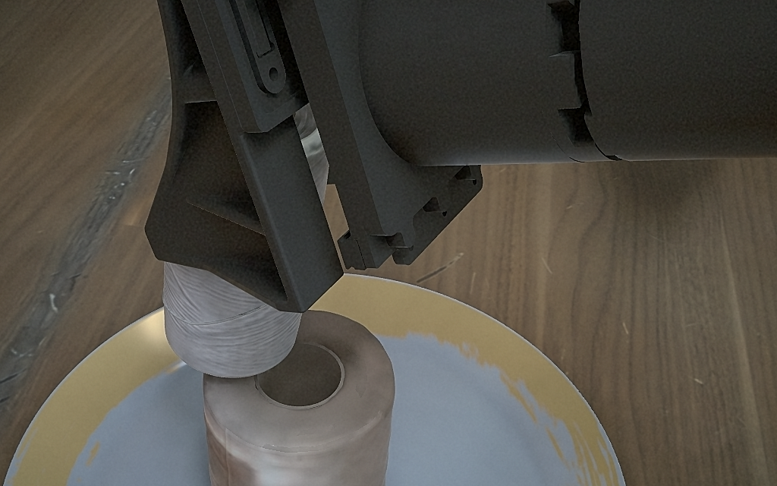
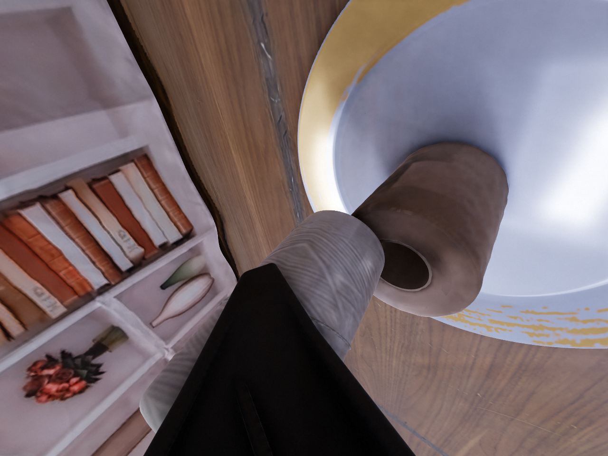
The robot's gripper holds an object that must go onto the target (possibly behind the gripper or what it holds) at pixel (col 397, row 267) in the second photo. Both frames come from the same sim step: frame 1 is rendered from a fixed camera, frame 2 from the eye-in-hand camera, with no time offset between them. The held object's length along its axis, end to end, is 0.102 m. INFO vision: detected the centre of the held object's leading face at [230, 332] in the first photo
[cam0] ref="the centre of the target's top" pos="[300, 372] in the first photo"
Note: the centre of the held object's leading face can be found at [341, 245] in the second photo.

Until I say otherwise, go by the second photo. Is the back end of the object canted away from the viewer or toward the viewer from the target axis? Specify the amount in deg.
toward, 3°

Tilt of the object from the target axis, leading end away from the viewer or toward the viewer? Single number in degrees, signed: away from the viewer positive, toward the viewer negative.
3

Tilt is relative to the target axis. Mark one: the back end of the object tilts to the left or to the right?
right

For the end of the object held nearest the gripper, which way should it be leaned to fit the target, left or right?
left
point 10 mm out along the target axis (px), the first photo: [300, 353]
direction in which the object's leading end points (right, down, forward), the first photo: [-0.18, 0.74, 0.64]
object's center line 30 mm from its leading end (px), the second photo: [315, 284]
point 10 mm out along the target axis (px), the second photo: [389, 280]
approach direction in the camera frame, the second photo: [0.61, -0.55, 0.57]
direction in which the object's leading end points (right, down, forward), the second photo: [0.52, -0.57, 0.64]
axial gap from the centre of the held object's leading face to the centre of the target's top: 6.5 mm
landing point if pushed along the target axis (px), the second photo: [348, 238]
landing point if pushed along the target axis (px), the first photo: [231, 344]
